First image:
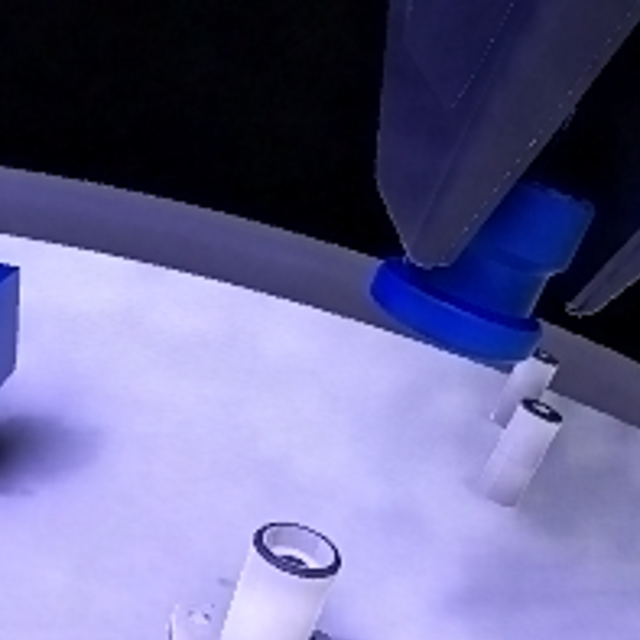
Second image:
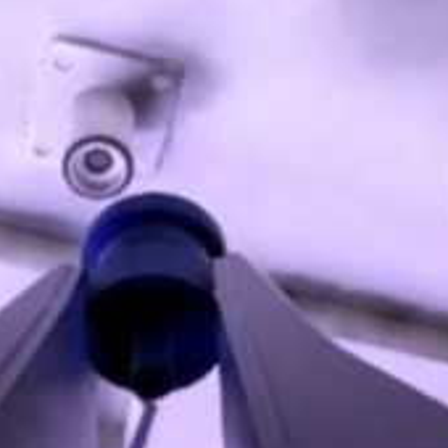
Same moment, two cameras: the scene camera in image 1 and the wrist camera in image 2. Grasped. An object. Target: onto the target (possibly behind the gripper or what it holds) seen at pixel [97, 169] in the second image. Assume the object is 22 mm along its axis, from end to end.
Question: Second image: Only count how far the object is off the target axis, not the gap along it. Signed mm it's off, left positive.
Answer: -6.3 mm
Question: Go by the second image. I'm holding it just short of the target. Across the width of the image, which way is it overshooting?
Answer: To the right.
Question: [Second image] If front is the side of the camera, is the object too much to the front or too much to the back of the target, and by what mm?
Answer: Too much to the front, 2.5 mm.
